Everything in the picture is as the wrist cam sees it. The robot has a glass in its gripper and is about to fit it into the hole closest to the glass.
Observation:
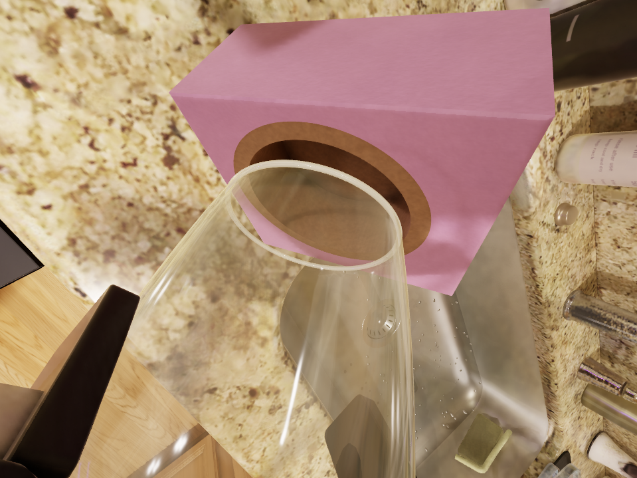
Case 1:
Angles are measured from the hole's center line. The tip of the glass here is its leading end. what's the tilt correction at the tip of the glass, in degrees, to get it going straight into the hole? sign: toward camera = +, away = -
+4°
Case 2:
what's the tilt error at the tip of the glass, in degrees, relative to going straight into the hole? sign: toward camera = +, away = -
-4°
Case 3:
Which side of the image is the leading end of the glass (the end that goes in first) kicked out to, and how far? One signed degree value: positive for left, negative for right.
7°
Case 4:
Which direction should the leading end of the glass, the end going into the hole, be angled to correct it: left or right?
right
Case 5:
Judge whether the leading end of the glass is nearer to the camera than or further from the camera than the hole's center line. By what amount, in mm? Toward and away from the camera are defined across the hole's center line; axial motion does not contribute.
Nearer, 16.8 mm
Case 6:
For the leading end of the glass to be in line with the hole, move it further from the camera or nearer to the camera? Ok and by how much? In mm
Further, 16.8 mm
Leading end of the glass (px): (310, 225)
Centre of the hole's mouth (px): (324, 207)
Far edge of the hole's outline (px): (308, 239)
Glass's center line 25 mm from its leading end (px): (292, 284)
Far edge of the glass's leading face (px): (296, 259)
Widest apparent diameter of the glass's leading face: 182 px
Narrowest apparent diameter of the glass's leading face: 99 px
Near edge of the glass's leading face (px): (335, 167)
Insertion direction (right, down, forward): [0.38, -0.80, 0.48]
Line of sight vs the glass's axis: 58 degrees
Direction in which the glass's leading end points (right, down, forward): [0.25, -0.81, 0.54]
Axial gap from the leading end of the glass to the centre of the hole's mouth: 20.8 mm
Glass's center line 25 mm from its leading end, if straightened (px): (283, 283)
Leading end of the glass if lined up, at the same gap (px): (307, 243)
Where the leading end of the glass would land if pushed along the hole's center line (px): (329, 186)
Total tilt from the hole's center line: 8 degrees
